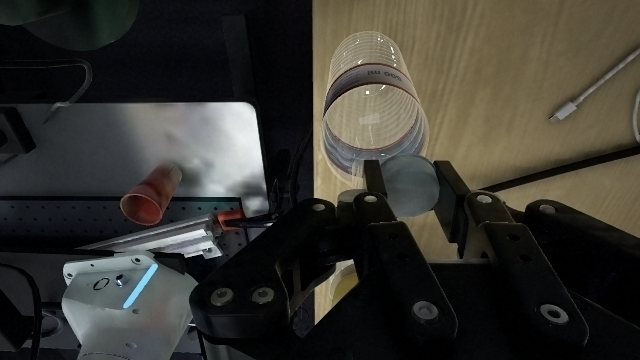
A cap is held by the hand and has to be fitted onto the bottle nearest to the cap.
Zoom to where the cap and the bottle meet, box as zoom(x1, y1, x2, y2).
zoom(340, 70, 490, 220)
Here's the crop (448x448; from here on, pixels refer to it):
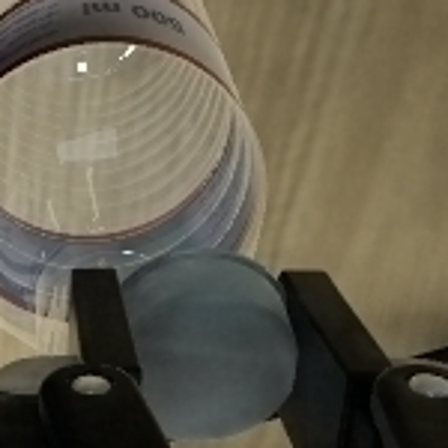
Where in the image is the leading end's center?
[194, 328]
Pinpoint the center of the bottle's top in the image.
[114, 344]
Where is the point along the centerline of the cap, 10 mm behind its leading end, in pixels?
[204, 366]
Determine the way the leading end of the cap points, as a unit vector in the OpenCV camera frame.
[0.05, -0.56, 0.83]
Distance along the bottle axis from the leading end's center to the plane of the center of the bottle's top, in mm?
2 mm
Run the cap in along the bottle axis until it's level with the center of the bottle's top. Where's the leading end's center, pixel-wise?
[192, 319]
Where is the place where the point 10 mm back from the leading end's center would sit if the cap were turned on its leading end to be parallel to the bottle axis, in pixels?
[202, 366]
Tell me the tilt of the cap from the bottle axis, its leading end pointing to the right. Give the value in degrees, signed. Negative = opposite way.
-1
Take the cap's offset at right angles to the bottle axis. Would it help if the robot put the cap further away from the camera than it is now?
Yes
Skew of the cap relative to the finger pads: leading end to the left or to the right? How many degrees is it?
1° right
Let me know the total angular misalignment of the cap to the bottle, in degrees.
1
